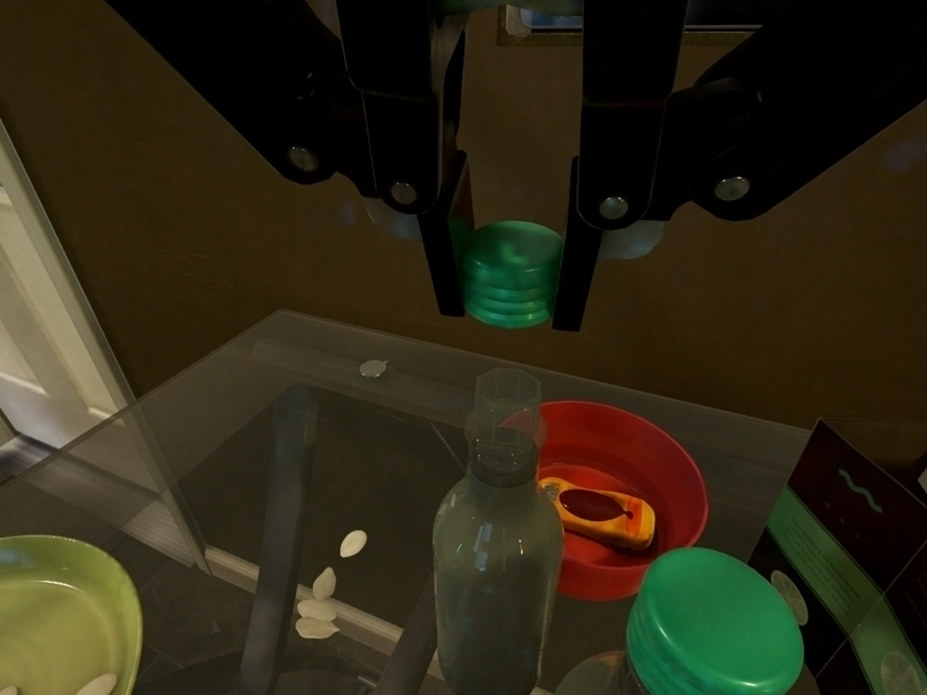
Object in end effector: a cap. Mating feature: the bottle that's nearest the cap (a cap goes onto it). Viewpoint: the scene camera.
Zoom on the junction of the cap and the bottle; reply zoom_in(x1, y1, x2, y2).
zoom_in(400, 220, 660, 480)
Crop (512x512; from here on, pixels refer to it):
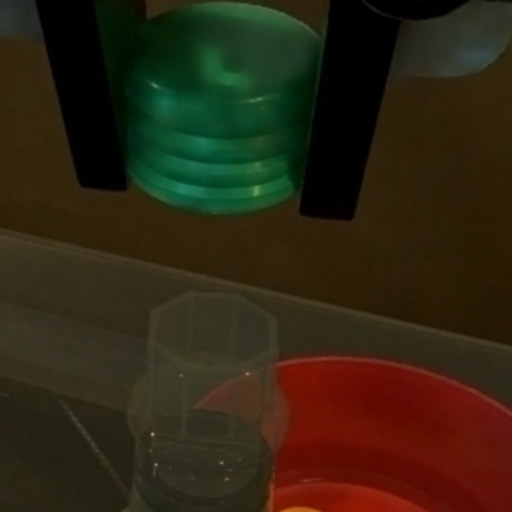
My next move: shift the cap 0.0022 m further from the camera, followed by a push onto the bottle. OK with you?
Not yet. That move goes the wrong way. Tilt the cap's back end 8 degrees further from the camera, pivoting on its bottom. Move the cap 0.0022 m nearer to the camera. Then slide it straight on.
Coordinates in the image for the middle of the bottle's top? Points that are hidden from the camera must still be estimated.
(212, 329)
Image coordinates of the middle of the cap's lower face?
(218, 157)
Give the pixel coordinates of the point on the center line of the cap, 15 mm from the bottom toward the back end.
(223, 58)
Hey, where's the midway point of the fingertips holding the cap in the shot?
(220, 150)
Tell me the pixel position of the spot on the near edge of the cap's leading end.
(214, 217)
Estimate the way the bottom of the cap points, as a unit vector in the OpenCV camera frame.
[0.02, 0.75, 0.66]
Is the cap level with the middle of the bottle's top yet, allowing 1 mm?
No
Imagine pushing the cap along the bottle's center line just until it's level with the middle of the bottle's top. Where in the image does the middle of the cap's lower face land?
(208, 320)
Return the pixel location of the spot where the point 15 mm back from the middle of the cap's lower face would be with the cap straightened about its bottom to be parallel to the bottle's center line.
(225, 50)
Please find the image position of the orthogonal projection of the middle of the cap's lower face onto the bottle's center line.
(224, 165)
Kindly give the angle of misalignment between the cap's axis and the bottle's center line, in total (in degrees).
8 degrees
